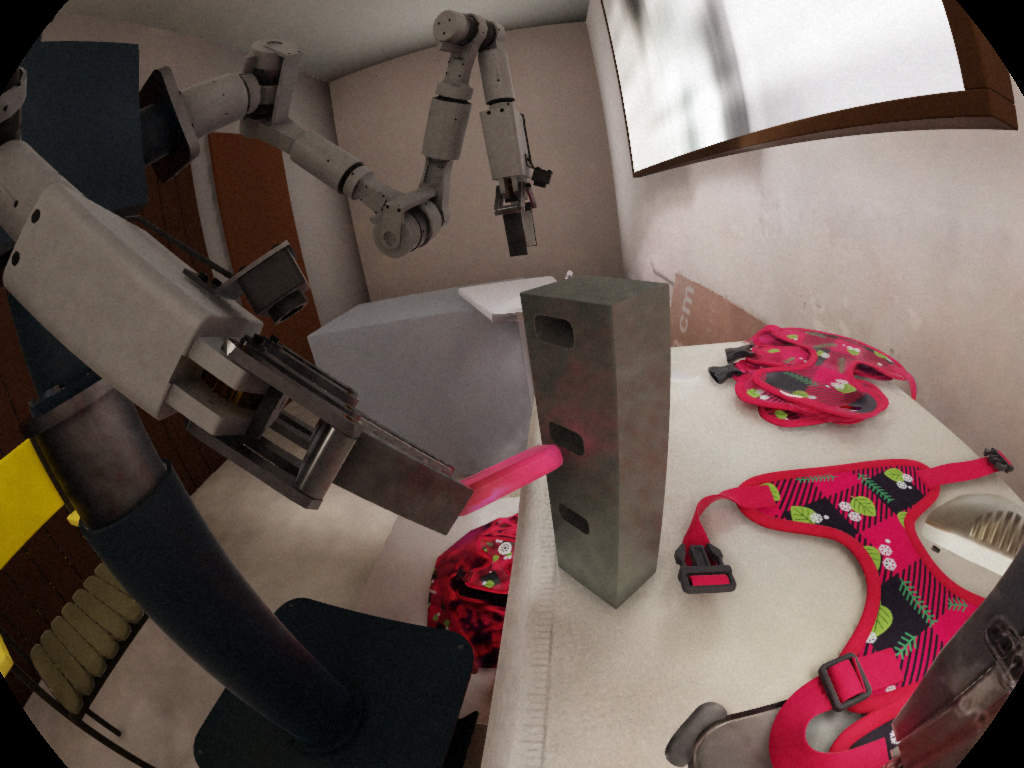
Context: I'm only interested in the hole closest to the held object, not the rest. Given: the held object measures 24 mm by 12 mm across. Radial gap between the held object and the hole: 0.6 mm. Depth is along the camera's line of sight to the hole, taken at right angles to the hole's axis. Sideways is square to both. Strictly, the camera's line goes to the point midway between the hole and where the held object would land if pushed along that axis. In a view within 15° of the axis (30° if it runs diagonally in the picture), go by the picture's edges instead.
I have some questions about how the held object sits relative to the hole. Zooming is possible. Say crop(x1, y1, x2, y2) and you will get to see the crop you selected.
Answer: crop(470, 380, 630, 540)
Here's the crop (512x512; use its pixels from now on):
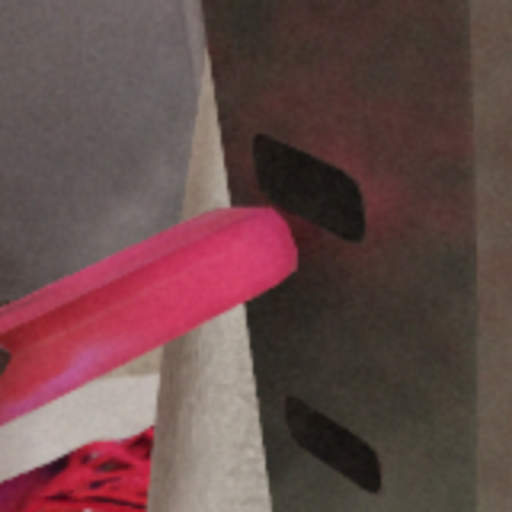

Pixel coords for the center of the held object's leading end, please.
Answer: (267, 232)

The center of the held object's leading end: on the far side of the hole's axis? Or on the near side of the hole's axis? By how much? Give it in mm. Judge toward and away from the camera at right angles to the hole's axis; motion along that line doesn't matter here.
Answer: Far side, 9.5 mm

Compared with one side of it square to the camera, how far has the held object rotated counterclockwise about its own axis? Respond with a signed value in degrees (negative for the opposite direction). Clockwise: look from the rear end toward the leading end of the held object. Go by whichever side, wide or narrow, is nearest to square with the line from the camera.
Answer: -14.4

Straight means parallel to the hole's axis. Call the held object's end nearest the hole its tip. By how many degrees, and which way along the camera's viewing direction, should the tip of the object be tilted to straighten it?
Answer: 3.4° away from the camera

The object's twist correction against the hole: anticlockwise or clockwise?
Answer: The twist correction is clockwise.

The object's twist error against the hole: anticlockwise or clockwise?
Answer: The twist error is anticlockwise.

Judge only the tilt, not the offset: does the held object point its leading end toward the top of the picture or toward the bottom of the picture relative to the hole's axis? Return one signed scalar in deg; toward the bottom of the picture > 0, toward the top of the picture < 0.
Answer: 3.7

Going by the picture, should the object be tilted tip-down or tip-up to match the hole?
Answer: tip-up

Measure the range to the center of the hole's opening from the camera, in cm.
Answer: 20.5 cm

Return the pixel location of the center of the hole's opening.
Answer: (306, 187)

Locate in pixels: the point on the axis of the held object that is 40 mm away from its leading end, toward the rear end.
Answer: (53, 339)

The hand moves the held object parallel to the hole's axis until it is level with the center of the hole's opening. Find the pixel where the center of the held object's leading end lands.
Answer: (289, 219)

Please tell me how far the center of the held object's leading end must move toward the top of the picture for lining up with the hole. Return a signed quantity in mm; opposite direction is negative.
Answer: 2.9

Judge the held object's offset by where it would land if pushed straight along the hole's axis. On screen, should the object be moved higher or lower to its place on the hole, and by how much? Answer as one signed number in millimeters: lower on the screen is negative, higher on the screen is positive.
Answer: +2.9 mm

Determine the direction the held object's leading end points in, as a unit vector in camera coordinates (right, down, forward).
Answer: [0.84, -0.33, 0.43]

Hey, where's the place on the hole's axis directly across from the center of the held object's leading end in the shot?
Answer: (284, 200)
